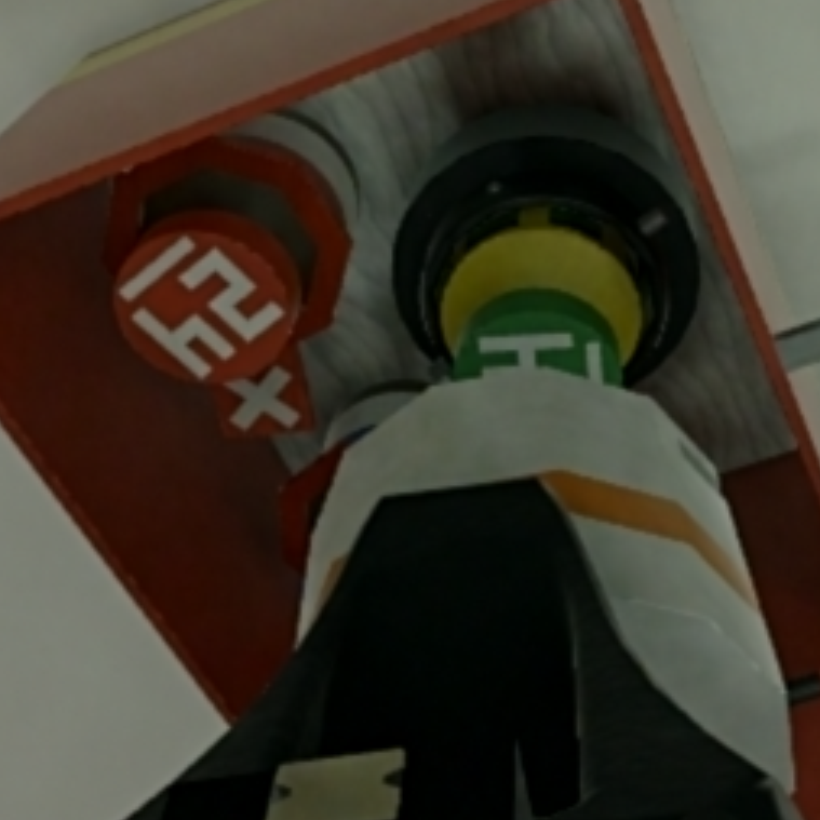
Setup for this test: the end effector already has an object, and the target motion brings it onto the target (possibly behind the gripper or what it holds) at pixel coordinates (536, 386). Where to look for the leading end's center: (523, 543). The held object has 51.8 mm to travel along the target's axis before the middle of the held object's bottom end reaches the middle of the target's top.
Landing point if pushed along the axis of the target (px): (535, 368)
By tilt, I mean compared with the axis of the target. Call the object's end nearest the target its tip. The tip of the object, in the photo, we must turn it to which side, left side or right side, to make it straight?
right
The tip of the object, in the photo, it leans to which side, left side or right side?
left
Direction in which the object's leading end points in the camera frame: [-0.12, -0.46, 0.88]
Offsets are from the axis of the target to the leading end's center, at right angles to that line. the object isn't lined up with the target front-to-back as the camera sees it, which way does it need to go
back, away from the camera
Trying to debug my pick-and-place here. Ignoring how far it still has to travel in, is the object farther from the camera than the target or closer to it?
Closer
